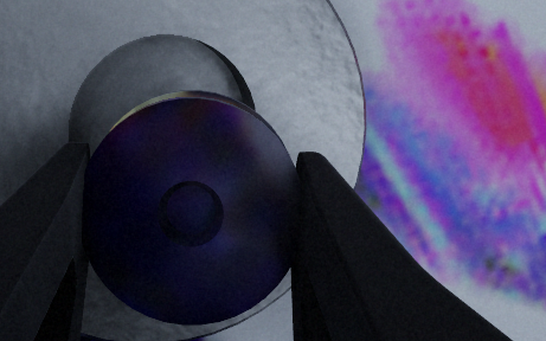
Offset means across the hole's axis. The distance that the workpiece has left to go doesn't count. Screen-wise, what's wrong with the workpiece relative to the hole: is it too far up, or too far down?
It's too far down on the screen.

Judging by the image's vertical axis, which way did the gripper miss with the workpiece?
Down

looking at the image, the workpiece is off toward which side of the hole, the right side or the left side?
the right side

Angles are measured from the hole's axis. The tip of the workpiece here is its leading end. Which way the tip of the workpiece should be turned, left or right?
It should be turned to the left.

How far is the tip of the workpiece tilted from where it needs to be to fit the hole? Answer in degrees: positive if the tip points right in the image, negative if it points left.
+14°

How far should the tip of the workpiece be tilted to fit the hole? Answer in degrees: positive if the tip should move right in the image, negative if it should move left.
-14°
